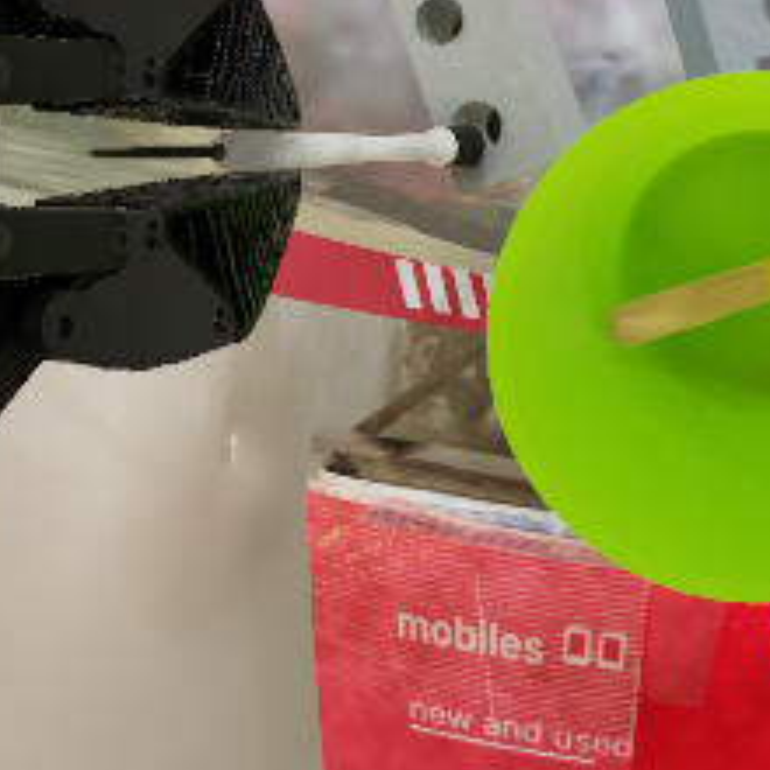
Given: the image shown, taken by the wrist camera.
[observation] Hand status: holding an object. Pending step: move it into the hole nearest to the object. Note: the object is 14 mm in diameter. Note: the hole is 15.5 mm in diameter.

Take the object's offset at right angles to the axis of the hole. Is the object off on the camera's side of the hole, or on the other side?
the other side
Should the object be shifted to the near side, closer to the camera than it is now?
Yes
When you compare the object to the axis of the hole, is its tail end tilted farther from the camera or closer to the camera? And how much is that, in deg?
farther, 15°
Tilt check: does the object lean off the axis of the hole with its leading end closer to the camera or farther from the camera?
closer
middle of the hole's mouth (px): (476, 126)
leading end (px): (466, 146)
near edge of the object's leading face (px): (487, 146)
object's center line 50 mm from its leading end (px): (356, 148)
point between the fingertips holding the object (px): (282, 149)
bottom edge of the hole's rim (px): (477, 153)
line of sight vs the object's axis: 33°
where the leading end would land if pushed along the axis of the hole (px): (470, 146)
